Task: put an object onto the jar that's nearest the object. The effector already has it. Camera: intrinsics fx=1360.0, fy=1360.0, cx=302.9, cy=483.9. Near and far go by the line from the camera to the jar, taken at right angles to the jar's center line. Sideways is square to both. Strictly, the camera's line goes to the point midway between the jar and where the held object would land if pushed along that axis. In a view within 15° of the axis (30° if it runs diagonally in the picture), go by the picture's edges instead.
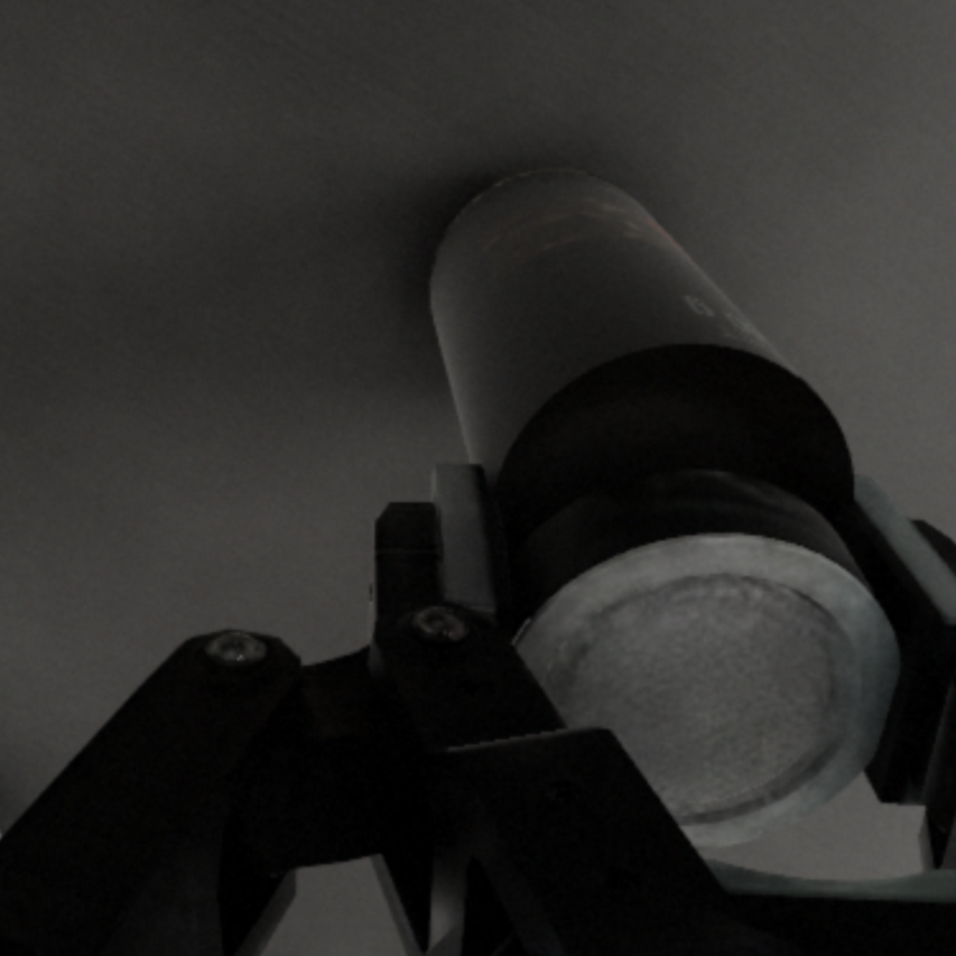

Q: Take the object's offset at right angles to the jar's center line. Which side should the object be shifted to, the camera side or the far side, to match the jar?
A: The camera side, 8.1 mm.

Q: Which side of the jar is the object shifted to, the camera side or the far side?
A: The far side, 8.1 mm.

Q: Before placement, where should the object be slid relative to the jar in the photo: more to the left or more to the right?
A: It should be slid more to the right.

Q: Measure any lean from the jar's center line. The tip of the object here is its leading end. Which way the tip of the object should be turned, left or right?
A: It should be turned to the left.

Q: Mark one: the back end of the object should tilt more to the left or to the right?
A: right

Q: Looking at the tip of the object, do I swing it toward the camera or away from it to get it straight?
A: Away

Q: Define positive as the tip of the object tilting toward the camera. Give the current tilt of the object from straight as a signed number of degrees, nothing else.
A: 4.5
